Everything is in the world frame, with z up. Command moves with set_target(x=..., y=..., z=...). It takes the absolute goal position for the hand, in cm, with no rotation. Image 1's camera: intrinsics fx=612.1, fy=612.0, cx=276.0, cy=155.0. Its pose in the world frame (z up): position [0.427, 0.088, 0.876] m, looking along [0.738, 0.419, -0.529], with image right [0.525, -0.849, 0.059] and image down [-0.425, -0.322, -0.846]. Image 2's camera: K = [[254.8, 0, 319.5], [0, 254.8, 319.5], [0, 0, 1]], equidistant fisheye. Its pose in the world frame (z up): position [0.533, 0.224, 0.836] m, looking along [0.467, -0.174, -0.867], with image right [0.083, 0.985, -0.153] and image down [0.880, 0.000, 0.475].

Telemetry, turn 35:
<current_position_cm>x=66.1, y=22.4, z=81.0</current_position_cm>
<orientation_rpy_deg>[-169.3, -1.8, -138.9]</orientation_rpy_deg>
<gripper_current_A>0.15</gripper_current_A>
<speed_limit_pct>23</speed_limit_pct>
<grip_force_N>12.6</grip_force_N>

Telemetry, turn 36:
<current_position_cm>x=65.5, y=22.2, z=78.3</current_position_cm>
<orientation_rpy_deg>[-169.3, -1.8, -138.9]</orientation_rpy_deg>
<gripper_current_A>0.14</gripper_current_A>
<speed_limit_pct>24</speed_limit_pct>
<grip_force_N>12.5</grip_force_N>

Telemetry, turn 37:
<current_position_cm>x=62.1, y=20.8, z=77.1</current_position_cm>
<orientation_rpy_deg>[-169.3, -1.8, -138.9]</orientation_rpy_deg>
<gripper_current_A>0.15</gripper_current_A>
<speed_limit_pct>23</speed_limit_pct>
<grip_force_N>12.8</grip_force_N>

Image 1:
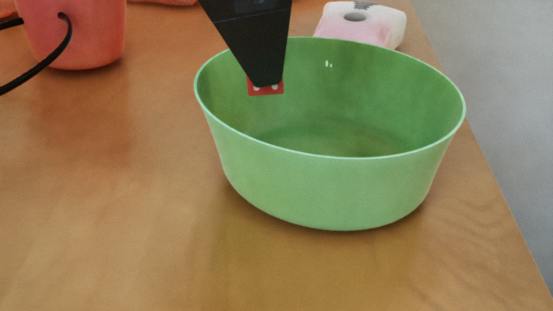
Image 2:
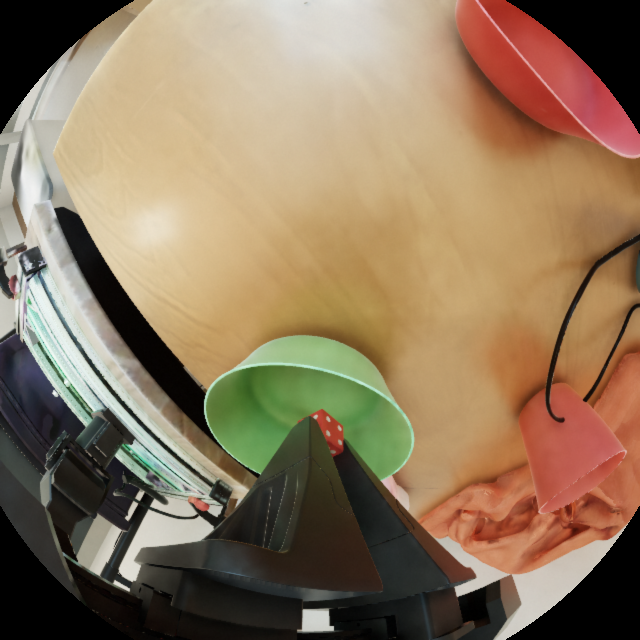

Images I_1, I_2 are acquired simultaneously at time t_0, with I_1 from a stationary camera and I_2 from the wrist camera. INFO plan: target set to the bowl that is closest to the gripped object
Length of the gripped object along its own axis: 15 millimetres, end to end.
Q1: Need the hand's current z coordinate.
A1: 77.1 cm

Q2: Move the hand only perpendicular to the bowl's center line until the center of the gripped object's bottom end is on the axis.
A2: set_target(x=65.3, y=19.5, z=77.1)
